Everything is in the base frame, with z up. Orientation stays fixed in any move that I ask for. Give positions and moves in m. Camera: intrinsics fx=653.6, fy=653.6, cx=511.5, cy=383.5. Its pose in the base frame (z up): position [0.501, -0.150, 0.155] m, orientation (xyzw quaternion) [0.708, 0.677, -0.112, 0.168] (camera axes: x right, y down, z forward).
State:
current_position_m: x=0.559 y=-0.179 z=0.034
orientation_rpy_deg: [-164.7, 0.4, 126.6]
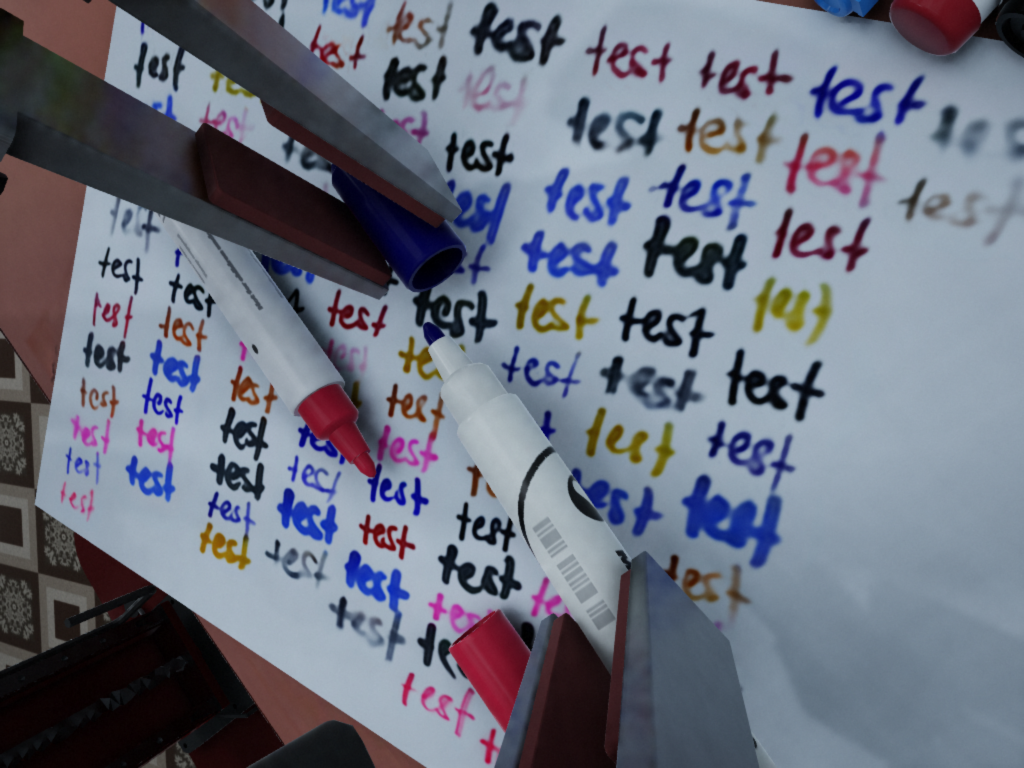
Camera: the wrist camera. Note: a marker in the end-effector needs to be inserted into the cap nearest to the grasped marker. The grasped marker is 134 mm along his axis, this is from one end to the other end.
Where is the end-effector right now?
x=0.559 y=-0.179 z=0.034
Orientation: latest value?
[-164.7, 0.4, 126.6]
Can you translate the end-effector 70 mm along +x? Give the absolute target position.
x=0.629 y=-0.179 z=0.034
